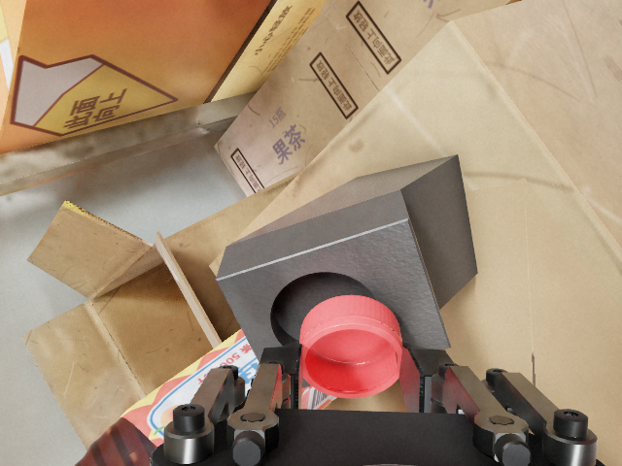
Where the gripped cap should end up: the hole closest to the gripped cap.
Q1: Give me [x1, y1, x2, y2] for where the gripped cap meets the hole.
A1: [250, 180, 510, 440]
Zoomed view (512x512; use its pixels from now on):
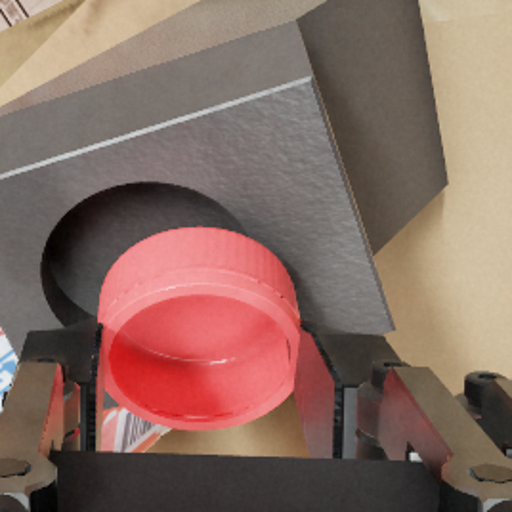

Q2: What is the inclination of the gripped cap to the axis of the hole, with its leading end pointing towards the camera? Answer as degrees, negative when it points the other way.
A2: 7

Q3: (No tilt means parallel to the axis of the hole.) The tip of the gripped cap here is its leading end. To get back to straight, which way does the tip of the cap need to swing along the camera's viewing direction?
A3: Away from the camera

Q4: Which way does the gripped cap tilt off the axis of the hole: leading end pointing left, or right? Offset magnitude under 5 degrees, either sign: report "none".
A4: none

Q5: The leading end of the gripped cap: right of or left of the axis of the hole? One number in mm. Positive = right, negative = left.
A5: 9.6

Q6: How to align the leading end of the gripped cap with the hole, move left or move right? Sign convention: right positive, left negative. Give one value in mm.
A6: -9.6

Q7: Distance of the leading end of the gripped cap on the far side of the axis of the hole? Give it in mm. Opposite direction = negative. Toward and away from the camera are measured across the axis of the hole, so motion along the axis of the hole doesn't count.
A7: 2.8
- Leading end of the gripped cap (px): (196, 295)
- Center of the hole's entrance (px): (148, 275)
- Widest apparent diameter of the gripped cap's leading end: 190 px
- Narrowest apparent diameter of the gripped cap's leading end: 139 px
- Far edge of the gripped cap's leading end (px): (198, 362)
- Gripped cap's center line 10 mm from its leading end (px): (198, 331)
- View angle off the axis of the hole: 35 degrees
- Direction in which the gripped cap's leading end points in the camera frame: [0.02, -0.56, 0.83]
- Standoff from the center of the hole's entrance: 3.7 mm
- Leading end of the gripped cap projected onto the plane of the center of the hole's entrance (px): (196, 284)
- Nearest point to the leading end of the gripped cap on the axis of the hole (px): (148, 285)
